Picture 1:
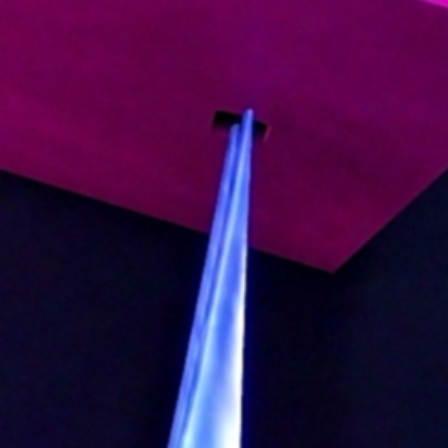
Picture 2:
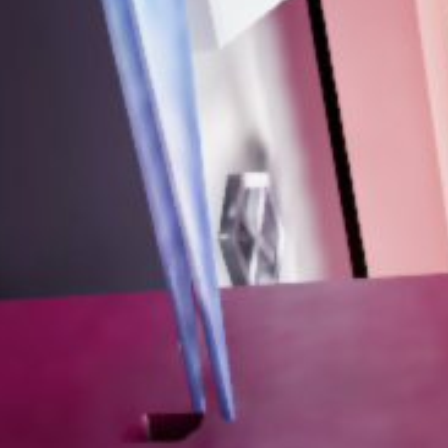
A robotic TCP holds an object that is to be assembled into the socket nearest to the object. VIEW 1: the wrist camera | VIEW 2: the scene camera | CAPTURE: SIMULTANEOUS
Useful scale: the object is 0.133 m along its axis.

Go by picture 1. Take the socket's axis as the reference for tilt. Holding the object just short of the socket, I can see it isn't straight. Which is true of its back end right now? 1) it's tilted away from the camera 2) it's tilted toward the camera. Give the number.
2
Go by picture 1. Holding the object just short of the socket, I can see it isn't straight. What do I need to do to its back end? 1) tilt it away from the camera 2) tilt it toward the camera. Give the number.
1
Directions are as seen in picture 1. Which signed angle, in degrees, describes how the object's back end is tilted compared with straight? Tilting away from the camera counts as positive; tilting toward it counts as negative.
-7°
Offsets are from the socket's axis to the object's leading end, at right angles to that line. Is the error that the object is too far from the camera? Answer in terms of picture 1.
No
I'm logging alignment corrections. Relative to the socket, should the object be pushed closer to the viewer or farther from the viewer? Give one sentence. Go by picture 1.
It should be pushed farther from the viewer.
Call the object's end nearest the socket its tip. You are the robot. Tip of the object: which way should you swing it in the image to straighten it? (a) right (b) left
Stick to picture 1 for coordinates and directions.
a
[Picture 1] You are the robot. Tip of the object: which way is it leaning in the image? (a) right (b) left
b
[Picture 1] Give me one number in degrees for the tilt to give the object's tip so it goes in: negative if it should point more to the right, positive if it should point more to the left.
-8°
